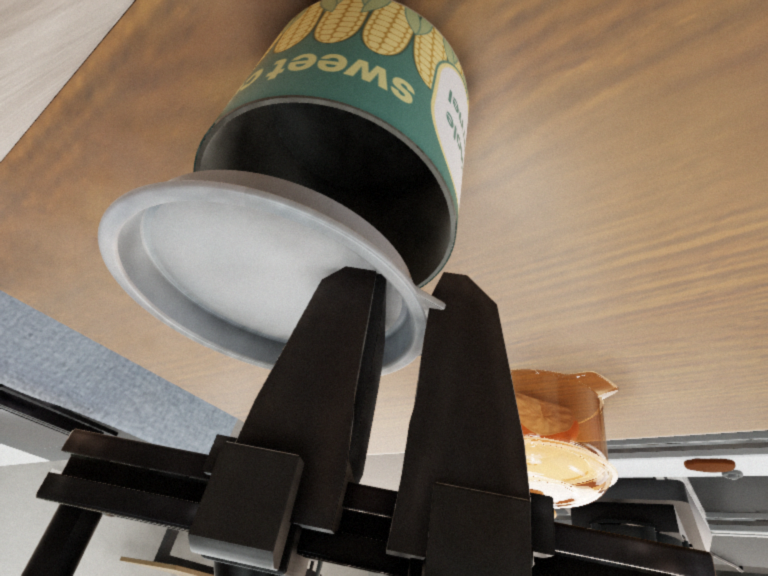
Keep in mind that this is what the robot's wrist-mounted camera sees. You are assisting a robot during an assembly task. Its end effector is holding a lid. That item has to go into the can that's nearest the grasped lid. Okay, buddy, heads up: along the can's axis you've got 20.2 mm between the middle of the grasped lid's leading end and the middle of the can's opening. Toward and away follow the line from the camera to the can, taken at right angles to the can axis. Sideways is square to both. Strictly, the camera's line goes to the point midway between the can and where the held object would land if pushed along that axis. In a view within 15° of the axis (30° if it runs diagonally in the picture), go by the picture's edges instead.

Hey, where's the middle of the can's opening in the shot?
(324, 222)
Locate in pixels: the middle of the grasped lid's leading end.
(280, 277)
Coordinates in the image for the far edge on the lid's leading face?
(262, 331)
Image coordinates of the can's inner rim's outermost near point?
(367, 118)
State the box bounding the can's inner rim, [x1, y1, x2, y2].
[200, 103, 450, 299]
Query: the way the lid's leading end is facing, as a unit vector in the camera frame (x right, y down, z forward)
[0.19, -0.81, 0.56]
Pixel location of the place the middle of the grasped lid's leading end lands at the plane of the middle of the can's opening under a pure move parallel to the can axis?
(306, 215)
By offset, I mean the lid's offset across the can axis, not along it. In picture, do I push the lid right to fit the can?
Yes
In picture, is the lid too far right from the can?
No
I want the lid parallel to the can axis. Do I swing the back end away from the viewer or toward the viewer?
Toward
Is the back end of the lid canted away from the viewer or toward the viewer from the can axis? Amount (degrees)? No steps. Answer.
Away, 4°
